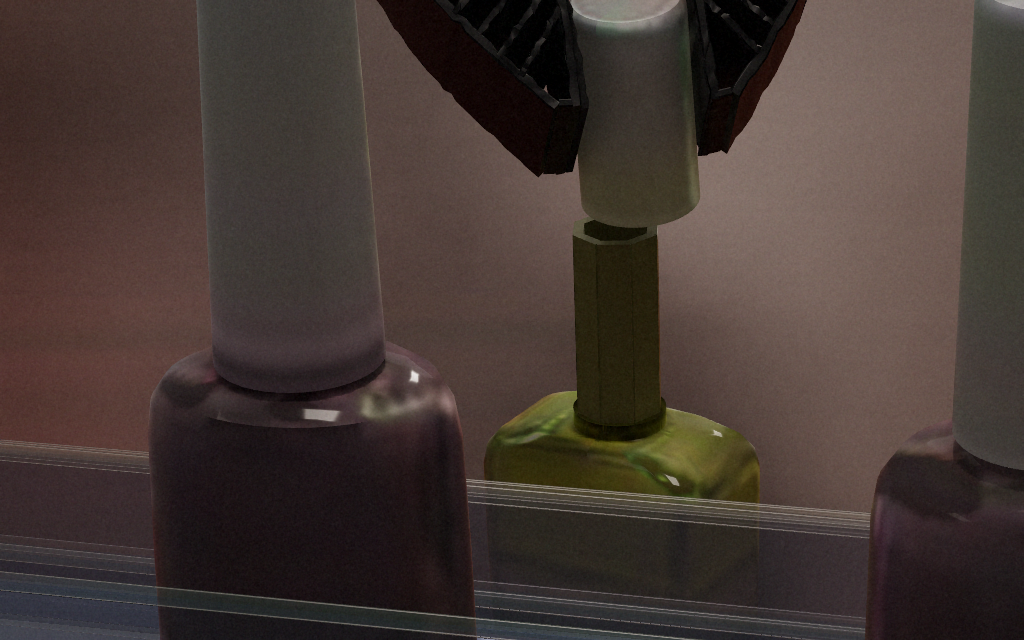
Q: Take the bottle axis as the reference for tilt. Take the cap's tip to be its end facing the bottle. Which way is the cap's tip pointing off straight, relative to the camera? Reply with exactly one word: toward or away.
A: away

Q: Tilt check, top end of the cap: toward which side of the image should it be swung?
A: Right

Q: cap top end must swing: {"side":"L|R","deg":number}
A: {"side":"R","deg":3}

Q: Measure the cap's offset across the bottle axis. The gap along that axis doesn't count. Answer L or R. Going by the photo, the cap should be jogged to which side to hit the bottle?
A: L

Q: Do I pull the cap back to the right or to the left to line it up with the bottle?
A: left
